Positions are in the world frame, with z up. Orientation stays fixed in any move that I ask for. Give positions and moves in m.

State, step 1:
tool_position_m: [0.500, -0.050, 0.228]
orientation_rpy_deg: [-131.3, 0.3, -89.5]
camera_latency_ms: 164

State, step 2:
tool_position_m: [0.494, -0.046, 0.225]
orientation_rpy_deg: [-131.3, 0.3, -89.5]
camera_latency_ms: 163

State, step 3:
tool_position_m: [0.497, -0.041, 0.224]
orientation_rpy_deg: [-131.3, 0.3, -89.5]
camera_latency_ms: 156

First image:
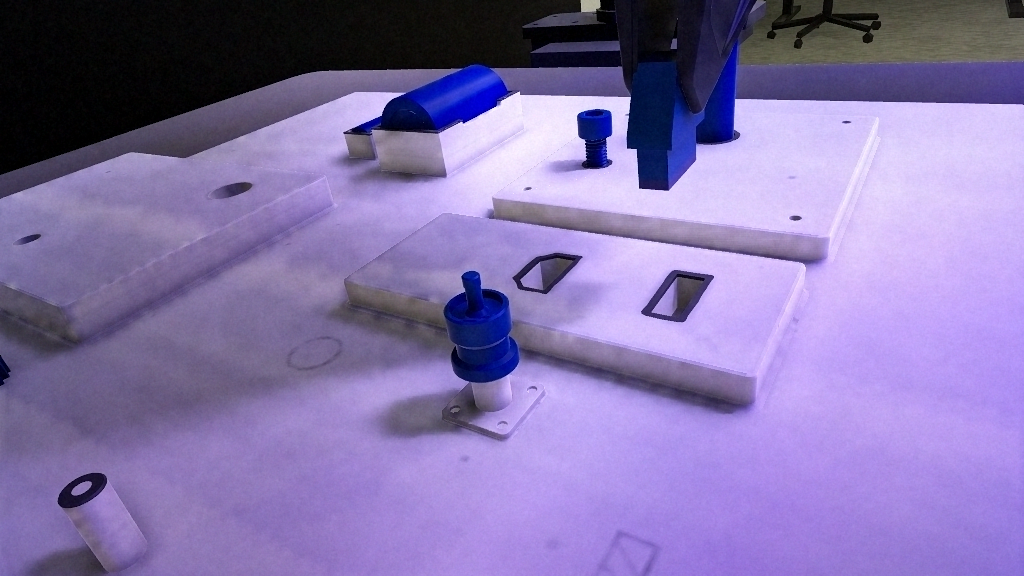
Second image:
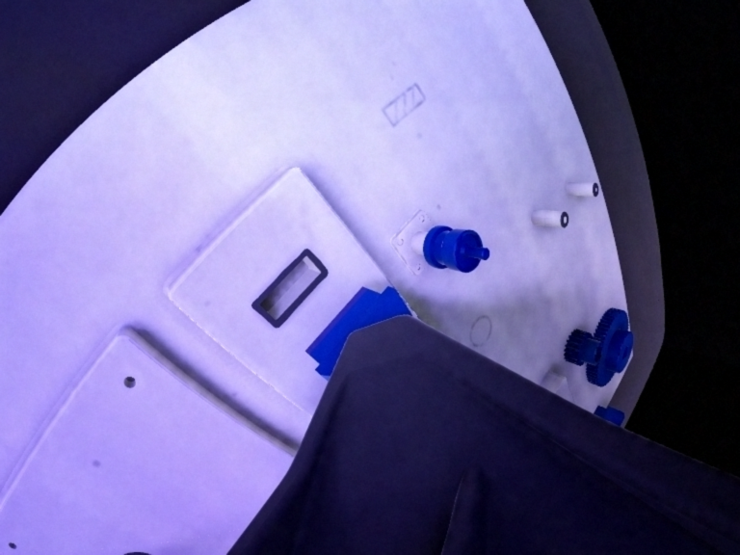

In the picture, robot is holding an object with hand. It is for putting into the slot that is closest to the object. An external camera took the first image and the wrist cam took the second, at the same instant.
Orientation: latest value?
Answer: [-131.3, 0.3, -89.5]
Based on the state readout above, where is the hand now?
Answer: [0.497, -0.041, 0.224]
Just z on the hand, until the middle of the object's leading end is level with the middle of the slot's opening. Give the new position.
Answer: [0.497, -0.041, 0.193]
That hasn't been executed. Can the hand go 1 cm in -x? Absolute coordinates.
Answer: [0.487, -0.041, 0.224]
